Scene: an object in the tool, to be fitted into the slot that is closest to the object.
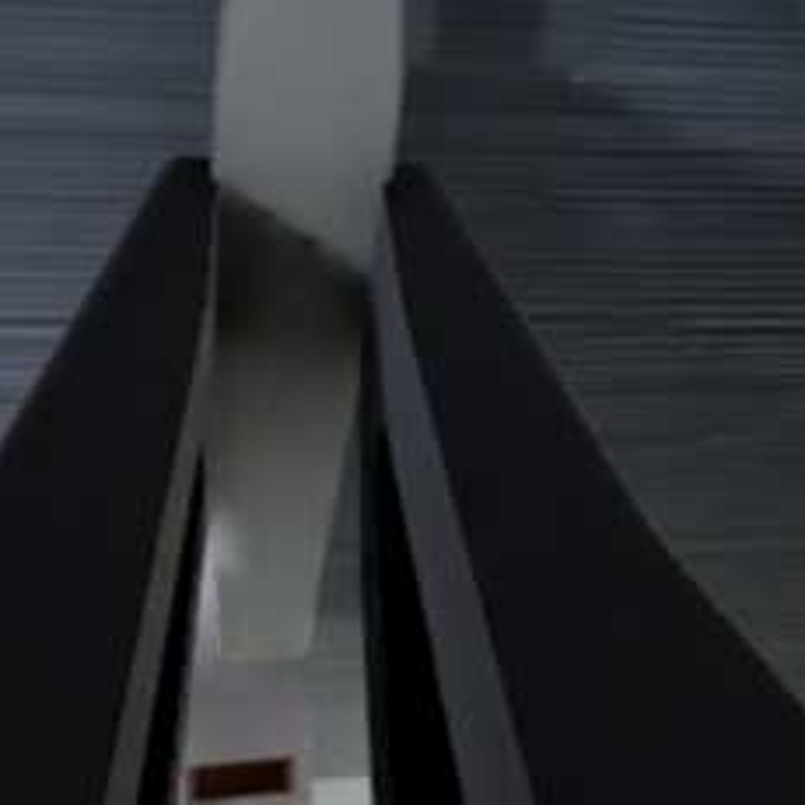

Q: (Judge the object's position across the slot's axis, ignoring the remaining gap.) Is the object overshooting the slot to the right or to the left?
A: right
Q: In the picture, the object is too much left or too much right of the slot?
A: Too much right
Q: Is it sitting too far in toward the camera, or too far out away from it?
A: Too far in toward the camera
